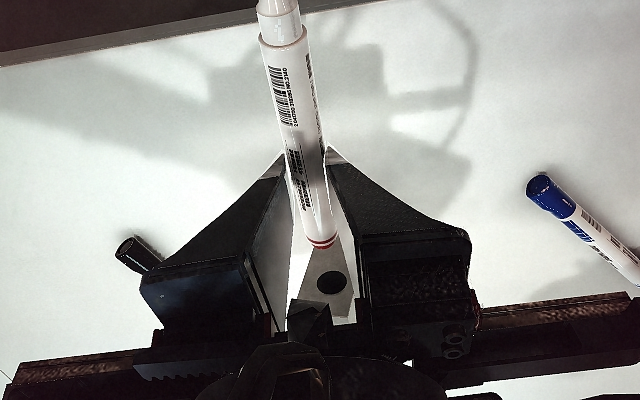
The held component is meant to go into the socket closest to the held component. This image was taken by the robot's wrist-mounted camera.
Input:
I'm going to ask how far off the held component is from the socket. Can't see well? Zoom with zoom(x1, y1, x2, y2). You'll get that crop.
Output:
zoom(220, 110, 430, 320)
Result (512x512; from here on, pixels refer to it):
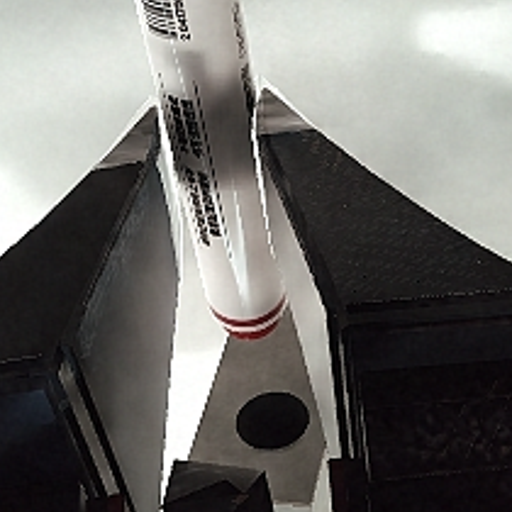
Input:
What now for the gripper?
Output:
Tilt the held component's back end 12.8° away from the viewer, pivoting on its leading end. Shift the held component 2.6 mm away from the viewer. Then guide it straight in.
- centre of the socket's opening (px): (272, 420)
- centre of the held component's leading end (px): (250, 316)
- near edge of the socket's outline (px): (278, 448)
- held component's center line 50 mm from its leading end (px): (218, 151)
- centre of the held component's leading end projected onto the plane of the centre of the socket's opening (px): (275, 429)
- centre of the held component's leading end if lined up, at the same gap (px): (247, 307)
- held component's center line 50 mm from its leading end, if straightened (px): (206, 109)
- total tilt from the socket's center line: 12.8°
